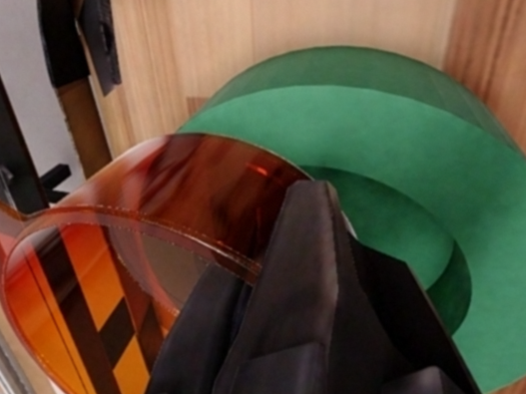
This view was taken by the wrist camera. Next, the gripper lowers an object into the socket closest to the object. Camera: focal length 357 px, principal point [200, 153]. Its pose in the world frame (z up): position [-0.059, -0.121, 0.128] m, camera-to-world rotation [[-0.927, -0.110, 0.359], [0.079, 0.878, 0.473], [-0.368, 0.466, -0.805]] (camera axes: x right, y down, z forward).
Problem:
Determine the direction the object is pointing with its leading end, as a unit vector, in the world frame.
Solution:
[0.01, 0.00, -1.00]
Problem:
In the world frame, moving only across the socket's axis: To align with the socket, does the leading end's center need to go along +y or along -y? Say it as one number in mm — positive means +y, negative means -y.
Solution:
+15.6
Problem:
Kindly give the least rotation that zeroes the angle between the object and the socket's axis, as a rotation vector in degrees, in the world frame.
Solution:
[0, 0, 0]
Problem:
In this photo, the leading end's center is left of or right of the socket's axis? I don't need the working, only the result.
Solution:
Left
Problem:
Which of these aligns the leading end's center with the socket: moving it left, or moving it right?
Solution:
Right
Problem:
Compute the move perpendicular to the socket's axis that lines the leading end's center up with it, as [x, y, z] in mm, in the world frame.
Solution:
[-26.3, 15.6, 0.0]
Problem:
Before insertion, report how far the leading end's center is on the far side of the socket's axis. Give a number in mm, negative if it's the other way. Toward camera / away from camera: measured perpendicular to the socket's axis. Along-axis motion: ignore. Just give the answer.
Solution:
-10.1
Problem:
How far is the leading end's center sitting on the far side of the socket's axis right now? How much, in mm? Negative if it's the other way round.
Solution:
-10.1
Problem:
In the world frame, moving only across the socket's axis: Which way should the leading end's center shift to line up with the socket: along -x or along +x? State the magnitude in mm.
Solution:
-x, 26.3 mm
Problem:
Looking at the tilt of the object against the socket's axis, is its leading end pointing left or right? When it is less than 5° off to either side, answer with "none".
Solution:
none
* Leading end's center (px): [218, 249]
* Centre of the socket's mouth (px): [311, 278]
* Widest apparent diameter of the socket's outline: 286 px
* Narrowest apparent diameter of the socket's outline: 190 px
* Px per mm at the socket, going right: 3.4
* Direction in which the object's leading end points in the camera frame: [0.36, -0.47, 0.81]
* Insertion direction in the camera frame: [0.37, -0.47, 0.80]
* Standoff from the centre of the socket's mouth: 12.0 mm
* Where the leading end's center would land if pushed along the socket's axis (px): [230, 224]
